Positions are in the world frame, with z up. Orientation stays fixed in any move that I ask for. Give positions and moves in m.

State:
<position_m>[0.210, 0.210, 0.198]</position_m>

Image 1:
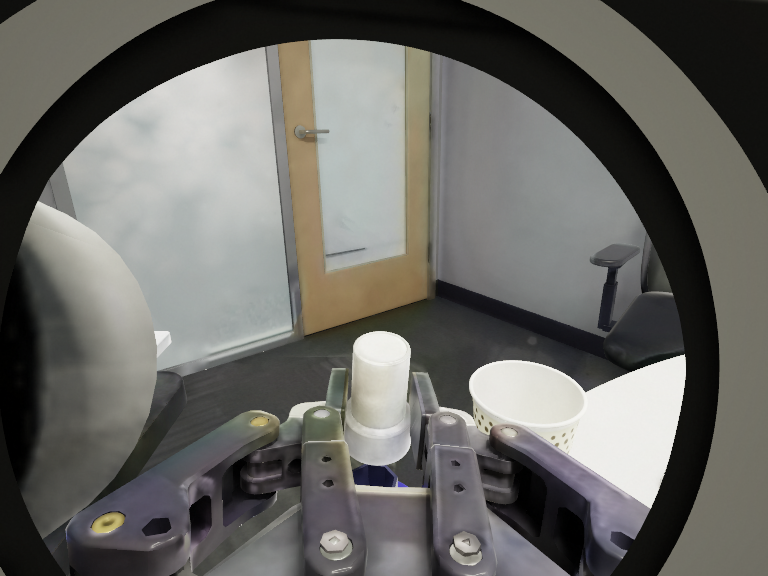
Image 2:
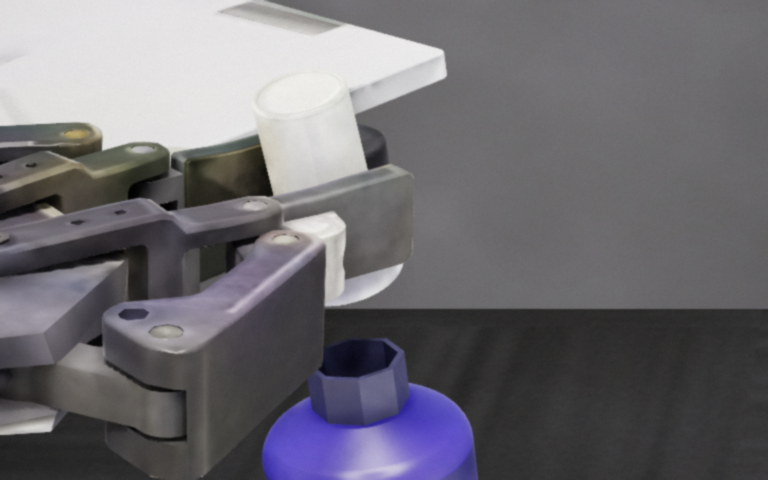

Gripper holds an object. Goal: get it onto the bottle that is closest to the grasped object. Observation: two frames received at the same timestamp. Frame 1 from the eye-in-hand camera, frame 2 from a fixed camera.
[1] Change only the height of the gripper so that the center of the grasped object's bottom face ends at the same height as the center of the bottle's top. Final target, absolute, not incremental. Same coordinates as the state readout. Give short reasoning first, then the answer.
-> Now at [0.210, 0.210, 0.198]
Move by [0.000, 0.000, -0.024]
x: 0.210 + 0.000 = 0.210
y: 0.210 + 0.000 = 0.210
z: 0.198 - 0.024 = 0.174
Final answer: [0.210, 0.210, 0.174]
